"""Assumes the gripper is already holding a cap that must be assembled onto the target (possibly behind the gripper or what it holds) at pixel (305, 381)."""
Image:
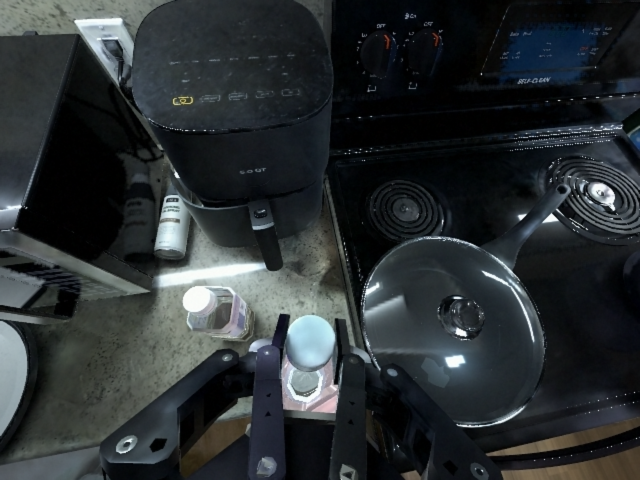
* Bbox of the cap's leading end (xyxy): [285, 321, 333, 372]
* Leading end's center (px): (309, 345)
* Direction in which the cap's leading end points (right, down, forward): [-0.07, 0.48, 0.88]
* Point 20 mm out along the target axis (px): (305, 383)
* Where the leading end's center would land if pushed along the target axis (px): (308, 348)

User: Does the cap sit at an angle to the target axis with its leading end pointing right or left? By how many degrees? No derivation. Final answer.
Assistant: Left, 1°

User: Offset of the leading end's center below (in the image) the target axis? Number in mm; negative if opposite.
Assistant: -23.2

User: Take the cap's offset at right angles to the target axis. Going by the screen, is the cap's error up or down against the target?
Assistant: The error is up on the screen.
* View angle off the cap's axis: 7°
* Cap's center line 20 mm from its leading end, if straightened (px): (309, 344)

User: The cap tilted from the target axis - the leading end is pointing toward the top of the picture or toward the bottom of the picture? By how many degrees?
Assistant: Down, 4°

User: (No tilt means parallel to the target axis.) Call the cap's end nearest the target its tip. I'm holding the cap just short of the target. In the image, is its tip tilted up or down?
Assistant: Down
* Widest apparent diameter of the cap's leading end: 51 px
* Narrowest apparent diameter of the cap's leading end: 47 px
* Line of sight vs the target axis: 3°
